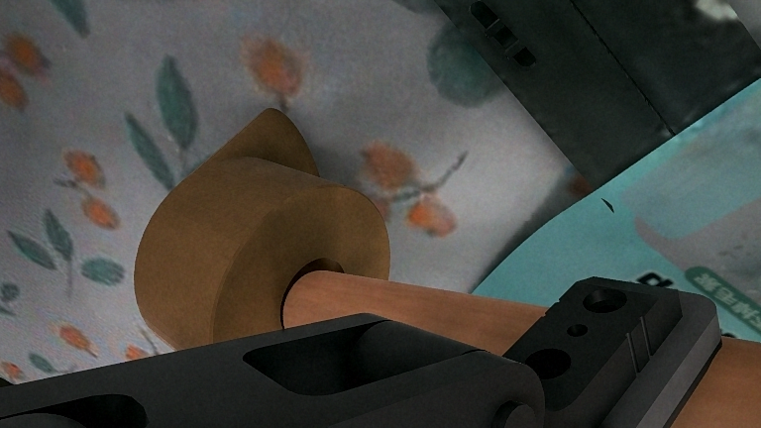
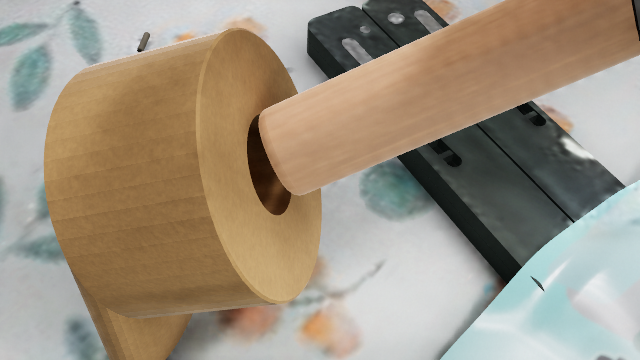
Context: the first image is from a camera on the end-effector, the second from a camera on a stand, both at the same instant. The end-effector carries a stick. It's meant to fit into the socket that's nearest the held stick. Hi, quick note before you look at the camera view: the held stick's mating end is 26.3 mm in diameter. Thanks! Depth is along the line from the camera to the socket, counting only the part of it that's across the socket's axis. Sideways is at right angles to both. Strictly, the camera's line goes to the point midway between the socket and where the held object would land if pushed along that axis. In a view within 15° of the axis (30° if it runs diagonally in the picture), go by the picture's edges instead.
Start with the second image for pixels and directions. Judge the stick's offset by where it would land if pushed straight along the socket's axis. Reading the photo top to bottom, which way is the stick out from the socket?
Toward the top

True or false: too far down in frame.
False

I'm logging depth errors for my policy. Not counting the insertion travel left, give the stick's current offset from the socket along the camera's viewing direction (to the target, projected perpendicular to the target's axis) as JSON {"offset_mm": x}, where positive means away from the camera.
{"offset_mm": -2}

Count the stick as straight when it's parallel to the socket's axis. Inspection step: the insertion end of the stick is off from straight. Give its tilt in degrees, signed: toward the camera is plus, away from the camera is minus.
11°

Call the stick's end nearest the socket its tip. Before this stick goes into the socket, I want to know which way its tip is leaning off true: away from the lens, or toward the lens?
Toward the lens

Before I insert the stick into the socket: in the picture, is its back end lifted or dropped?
Lifted

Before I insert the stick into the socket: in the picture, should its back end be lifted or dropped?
Dropped

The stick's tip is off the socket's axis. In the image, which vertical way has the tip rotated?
Down
